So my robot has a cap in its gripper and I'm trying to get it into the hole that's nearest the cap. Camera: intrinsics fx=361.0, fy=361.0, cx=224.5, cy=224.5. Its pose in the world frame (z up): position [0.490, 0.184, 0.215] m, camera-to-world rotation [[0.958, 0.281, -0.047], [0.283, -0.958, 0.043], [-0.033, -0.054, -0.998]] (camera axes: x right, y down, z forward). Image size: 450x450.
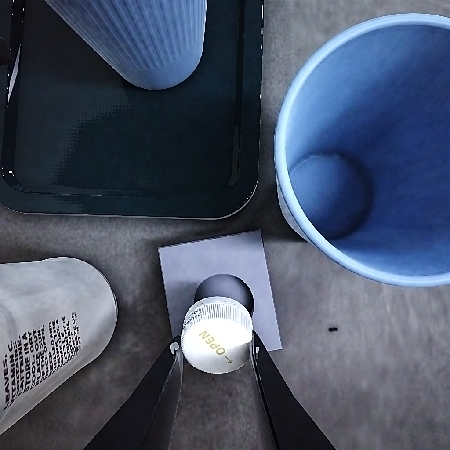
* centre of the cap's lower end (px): (218,323)
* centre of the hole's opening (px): (222,304)
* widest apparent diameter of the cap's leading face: 67 px
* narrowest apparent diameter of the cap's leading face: 53 px
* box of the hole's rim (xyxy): [192, 273, 254, 336]
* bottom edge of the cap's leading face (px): (218,349)
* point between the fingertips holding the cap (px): (218,343)
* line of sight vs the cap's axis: 40°
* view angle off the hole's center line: 10°
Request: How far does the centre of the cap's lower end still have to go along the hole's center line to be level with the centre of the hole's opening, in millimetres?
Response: Can't tell exactly when looking along the axis: probably 18 to 37 mm. A look from the side would help.
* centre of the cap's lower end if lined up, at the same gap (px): (221,313)
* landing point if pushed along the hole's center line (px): (220,314)
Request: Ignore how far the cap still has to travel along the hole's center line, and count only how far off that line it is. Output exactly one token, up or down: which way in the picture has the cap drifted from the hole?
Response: down
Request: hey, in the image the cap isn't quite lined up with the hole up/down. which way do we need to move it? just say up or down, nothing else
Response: up
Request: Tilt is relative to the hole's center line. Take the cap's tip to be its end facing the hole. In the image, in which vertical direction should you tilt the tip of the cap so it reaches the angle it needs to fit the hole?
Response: Down
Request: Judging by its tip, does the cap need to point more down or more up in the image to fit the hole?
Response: down
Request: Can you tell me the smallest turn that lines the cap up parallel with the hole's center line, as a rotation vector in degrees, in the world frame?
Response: [-27, -8, 0]
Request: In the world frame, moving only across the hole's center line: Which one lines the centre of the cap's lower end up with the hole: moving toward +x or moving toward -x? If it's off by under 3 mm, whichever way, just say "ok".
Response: ok
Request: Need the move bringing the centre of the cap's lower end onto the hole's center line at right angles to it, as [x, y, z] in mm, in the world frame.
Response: [-0.1, 4.9, 0.0]
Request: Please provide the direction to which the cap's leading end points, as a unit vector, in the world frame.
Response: [-0.14, 0.45, -0.88]
